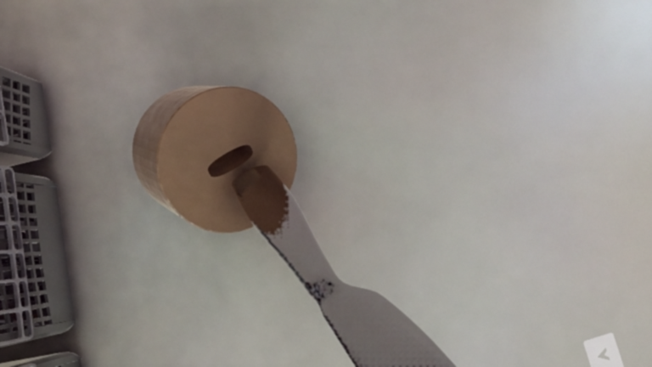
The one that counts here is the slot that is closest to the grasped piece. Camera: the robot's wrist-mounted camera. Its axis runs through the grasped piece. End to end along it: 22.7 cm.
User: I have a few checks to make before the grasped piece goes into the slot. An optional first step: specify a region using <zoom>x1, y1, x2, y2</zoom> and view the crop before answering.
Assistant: <zoom>200, 100, 370, 270</zoom>
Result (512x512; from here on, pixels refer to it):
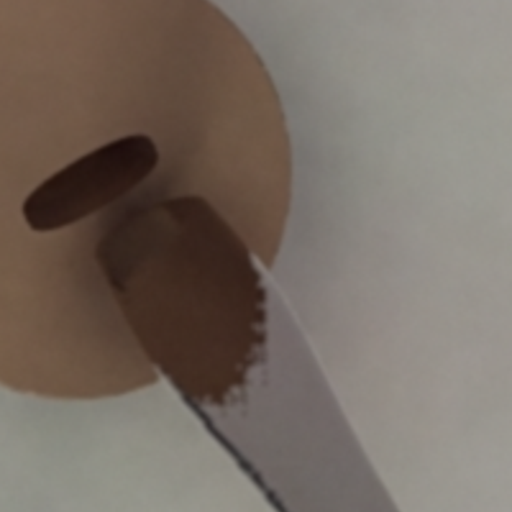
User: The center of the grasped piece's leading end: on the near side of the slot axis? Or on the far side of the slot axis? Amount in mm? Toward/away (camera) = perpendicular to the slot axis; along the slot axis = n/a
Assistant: Far side, 9.0 mm
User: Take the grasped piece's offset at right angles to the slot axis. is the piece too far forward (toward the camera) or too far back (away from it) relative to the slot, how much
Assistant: too far back, 9.0 mm
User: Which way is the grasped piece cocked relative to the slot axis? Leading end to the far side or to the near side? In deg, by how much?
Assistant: Far side, 5 deg
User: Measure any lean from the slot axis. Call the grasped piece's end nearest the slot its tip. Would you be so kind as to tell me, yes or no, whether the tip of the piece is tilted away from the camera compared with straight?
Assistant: Yes
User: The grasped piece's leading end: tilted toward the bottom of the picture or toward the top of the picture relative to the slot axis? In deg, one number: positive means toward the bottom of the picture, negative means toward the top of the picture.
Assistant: -12
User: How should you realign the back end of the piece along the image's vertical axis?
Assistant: Tilt it up
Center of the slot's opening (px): (91, 182)
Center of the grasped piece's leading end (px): (147, 225)
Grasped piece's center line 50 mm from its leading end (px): (229, 343)
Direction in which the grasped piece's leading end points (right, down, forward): [-0.31, -0.31, 0.90]
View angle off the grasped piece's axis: 21 deg
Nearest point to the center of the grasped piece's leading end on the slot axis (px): (99, 185)
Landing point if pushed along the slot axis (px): (139, 222)
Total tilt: 13 deg
